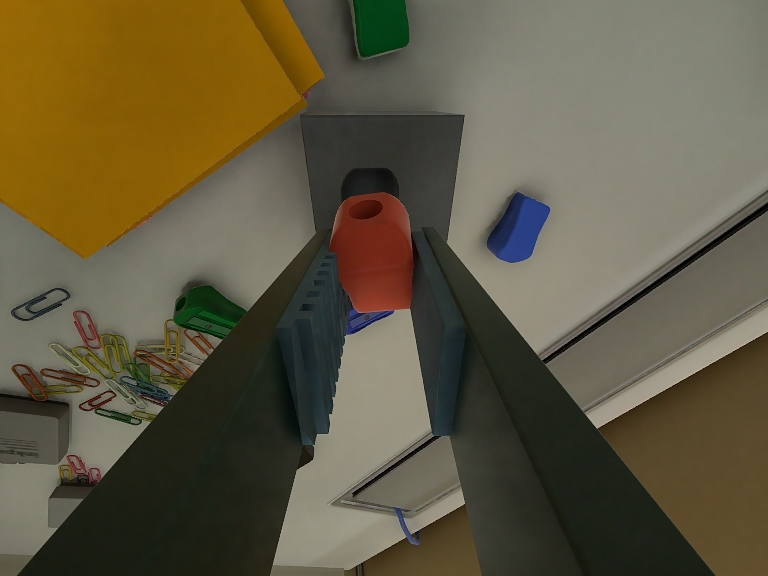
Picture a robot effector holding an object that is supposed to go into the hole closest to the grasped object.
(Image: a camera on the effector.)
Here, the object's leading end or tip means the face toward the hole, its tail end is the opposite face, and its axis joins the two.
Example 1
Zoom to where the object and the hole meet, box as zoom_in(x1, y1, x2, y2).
zoom_in(190, 50, 480, 340)
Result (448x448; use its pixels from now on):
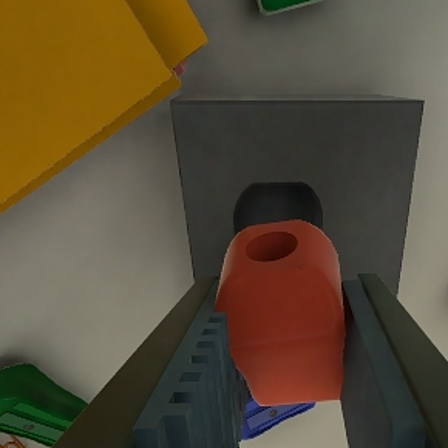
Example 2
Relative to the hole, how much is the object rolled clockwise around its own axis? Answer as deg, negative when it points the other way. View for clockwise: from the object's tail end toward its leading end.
-10
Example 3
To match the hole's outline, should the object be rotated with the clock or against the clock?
with
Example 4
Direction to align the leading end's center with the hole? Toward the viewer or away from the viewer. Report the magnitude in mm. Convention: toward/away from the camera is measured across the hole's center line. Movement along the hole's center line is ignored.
4 mm away
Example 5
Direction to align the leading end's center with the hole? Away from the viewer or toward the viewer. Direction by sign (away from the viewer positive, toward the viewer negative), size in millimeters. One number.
+4
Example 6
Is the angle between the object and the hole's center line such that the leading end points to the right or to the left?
right
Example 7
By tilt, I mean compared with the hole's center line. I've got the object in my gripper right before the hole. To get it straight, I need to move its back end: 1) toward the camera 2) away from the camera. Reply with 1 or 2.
1
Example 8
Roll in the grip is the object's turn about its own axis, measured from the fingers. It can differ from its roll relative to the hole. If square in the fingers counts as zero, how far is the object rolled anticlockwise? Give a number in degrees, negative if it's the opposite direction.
+8
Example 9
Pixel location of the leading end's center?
(291, 306)
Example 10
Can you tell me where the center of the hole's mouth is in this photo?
(279, 259)
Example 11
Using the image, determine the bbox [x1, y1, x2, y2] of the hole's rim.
[233, 181, 322, 326]
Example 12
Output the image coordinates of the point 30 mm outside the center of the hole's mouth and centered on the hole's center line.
(297, 311)
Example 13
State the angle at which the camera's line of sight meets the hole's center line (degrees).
21
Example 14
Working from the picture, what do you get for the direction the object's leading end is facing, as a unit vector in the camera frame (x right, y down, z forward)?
[0.01, -0.74, 0.68]
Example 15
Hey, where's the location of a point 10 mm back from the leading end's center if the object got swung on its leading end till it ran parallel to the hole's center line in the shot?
(299, 332)
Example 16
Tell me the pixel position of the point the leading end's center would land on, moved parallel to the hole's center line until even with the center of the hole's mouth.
(272, 247)
